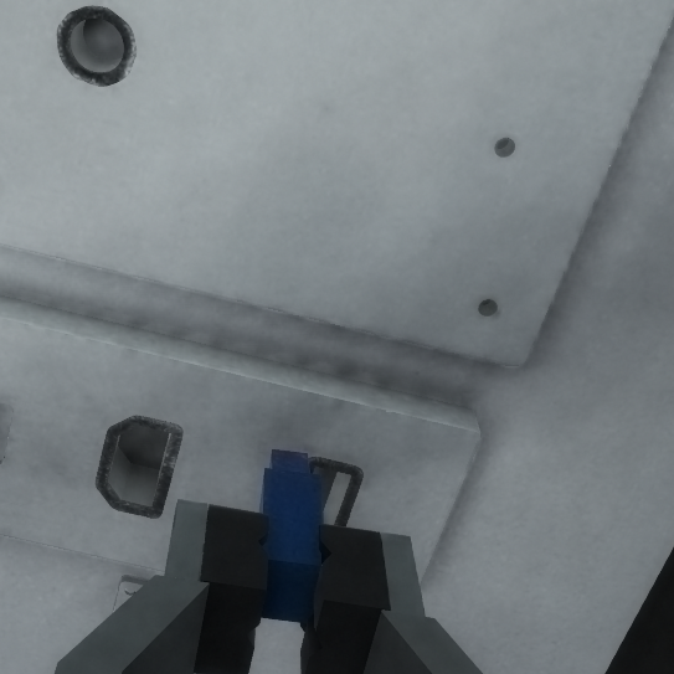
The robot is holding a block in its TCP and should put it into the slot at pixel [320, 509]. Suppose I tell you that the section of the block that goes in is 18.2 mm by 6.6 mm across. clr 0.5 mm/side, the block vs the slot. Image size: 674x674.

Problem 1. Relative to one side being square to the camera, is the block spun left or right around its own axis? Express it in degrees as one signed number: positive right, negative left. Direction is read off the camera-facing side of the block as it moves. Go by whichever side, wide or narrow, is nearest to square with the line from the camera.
10

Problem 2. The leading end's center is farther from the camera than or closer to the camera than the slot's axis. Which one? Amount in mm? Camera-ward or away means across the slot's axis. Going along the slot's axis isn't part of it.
Closer, 13.4 mm

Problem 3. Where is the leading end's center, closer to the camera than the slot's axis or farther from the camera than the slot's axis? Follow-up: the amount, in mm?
Closer, 13.4 mm

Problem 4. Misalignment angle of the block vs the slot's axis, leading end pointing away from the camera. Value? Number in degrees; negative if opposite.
11

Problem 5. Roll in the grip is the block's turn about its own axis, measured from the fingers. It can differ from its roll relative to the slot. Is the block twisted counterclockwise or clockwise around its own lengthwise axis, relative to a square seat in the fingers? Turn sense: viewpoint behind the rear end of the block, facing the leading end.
Counterclockwise

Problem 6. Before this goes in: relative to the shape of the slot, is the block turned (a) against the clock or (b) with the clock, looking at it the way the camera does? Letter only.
a
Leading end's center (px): [283, 497]
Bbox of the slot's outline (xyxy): [289, 466, 352, 550]
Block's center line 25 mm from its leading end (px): [287, 585]
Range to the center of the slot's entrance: 18.5 cm
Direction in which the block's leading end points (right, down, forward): [0.01, -0.18, 0.98]
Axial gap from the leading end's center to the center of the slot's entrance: 12.0 mm
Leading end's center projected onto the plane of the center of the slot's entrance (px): [283, 453]
